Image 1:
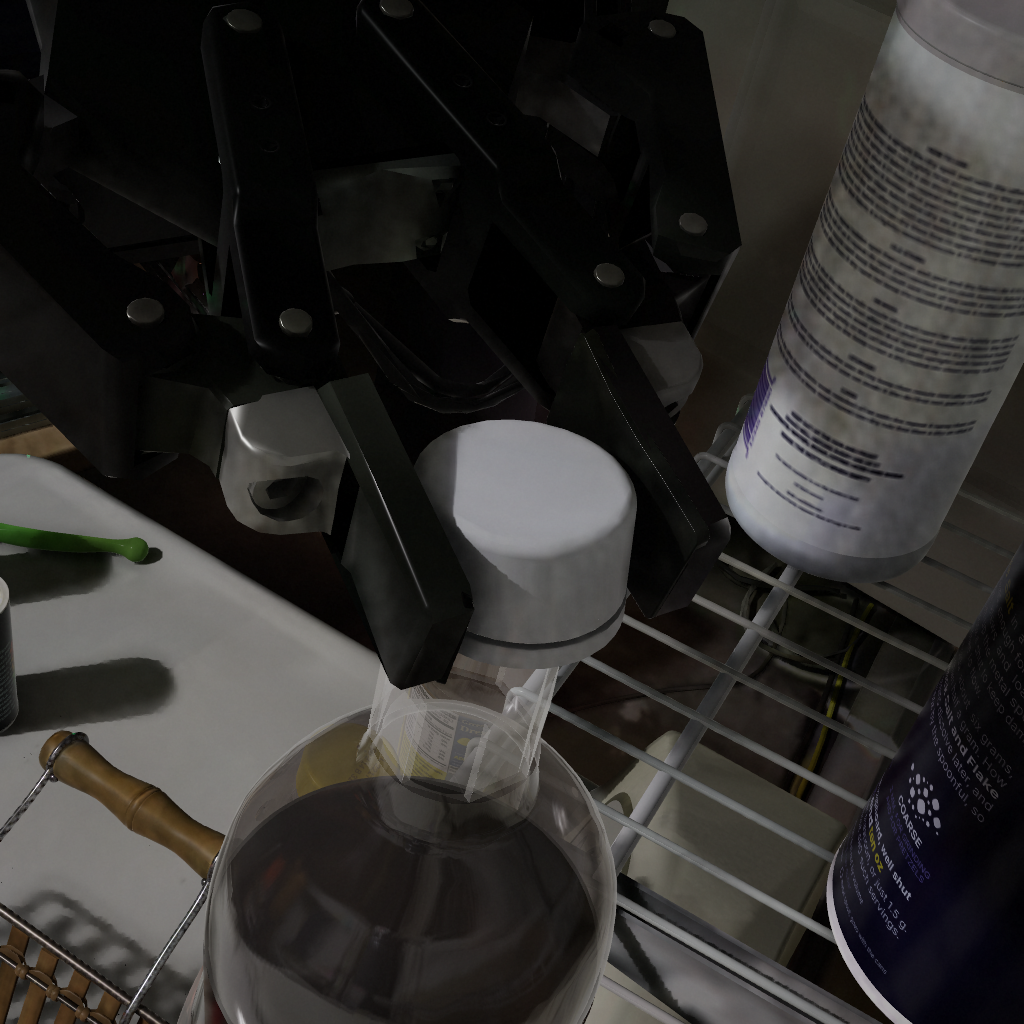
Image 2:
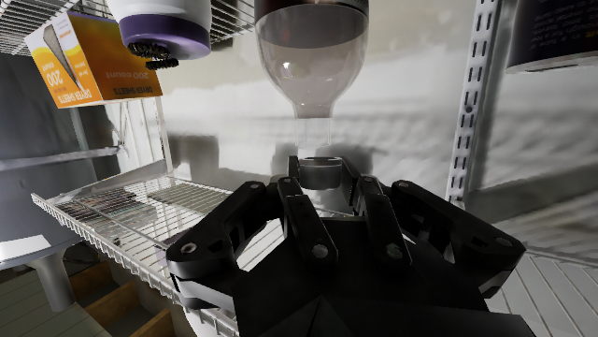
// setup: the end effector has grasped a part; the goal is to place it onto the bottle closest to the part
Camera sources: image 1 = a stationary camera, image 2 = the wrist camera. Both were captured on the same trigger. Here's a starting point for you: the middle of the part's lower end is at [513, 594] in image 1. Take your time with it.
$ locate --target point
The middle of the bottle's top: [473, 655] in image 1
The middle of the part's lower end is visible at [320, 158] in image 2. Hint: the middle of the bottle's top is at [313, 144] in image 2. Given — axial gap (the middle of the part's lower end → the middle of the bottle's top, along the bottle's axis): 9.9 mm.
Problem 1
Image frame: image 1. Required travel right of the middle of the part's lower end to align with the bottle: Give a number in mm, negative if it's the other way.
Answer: -3
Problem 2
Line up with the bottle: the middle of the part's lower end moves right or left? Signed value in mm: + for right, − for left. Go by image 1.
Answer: -3
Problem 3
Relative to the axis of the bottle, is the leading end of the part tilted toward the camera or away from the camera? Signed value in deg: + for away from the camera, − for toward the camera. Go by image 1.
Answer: -5
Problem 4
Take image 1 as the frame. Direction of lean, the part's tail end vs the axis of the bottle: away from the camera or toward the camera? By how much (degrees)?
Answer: Away, 5 deg
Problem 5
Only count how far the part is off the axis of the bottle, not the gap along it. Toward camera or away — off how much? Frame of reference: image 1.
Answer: 4 mm away from the camera.
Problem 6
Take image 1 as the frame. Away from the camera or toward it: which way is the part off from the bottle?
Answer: away
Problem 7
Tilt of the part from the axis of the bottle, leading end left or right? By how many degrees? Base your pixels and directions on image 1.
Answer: Right, 5 deg
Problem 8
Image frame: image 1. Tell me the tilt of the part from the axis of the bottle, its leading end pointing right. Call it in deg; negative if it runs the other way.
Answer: 5
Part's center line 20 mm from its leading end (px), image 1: [528, 479]
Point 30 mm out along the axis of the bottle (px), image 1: [510, 502]
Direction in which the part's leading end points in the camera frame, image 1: [-0.10, 0.80, 0.59]
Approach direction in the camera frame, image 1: [-0.18, 0.73, 0.66]
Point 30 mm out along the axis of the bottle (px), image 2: [313, 184]
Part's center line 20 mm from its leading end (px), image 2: [320, 185]
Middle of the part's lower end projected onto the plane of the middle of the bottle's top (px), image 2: [320, 144]
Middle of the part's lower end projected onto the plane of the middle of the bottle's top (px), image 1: [501, 641]
